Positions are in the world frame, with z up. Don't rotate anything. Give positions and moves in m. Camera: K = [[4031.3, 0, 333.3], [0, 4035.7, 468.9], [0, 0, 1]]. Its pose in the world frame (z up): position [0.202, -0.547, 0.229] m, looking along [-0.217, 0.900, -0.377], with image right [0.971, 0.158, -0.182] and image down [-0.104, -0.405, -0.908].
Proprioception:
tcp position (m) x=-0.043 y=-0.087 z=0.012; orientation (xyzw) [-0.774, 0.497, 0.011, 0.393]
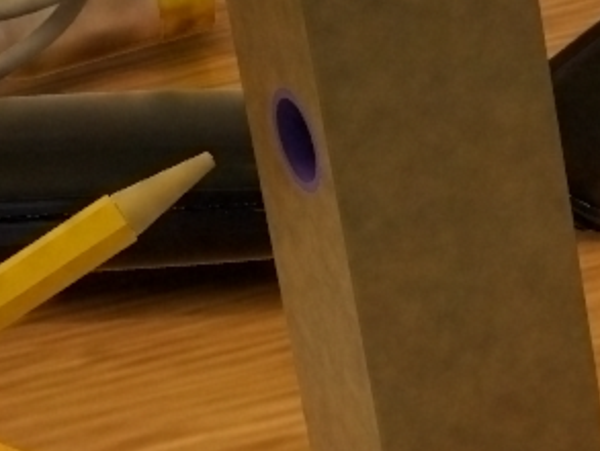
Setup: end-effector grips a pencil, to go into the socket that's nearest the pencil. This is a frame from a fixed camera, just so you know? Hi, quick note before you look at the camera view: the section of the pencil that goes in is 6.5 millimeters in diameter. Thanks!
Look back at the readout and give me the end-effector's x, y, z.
x=-0.043 y=-0.087 z=0.012
